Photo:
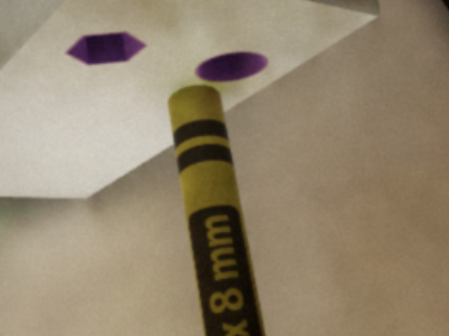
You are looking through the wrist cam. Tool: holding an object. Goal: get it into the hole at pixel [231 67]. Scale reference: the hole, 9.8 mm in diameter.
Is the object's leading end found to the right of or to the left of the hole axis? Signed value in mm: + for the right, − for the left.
-6
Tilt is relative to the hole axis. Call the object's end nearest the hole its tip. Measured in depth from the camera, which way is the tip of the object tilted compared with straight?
Away from the camera
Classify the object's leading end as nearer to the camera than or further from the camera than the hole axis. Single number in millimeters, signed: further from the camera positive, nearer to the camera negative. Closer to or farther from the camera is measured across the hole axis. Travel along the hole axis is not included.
7
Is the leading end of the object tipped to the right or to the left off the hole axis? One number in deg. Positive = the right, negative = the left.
-1
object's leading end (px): (193, 97)
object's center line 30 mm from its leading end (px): (226, 285)
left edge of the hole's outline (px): (197, 72)
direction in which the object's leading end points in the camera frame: [-0.18, -0.91, 0.38]
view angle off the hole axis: 68°
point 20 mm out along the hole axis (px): (253, 202)
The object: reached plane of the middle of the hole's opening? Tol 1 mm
yes
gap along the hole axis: 1 mm
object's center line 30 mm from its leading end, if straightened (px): (223, 294)
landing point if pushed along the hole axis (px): (193, 92)
